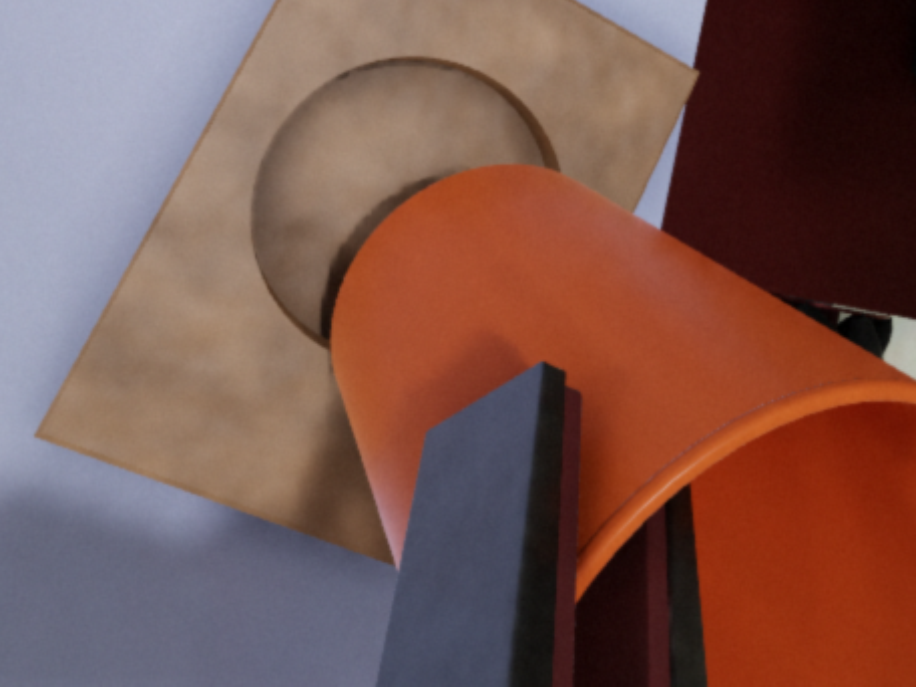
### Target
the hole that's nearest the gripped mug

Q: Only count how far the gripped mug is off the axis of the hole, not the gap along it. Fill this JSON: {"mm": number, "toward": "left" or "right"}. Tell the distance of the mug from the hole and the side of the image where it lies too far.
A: {"mm": 13, "toward": "right"}
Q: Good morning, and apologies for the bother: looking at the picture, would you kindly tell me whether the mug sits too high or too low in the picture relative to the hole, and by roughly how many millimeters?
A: Too low, by 20 mm
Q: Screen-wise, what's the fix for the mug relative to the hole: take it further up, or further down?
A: Take it further up on the screen.
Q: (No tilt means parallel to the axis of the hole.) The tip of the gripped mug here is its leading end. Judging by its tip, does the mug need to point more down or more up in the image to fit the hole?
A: down
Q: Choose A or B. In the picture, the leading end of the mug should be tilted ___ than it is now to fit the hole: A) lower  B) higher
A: A
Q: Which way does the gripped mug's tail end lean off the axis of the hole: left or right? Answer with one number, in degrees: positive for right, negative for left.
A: 8
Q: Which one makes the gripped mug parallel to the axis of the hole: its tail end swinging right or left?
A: Left
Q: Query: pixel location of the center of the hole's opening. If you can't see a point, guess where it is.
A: (416, 212)
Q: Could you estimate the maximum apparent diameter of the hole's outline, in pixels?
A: 319 px
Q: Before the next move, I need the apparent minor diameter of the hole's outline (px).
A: 307 px
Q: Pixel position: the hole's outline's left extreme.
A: (250, 218)
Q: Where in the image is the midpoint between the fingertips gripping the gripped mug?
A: (553, 434)
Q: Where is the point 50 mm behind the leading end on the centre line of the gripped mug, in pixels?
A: (594, 440)
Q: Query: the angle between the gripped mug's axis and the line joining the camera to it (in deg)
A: 34°
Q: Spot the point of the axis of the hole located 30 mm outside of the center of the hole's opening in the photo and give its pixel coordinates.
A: (440, 226)
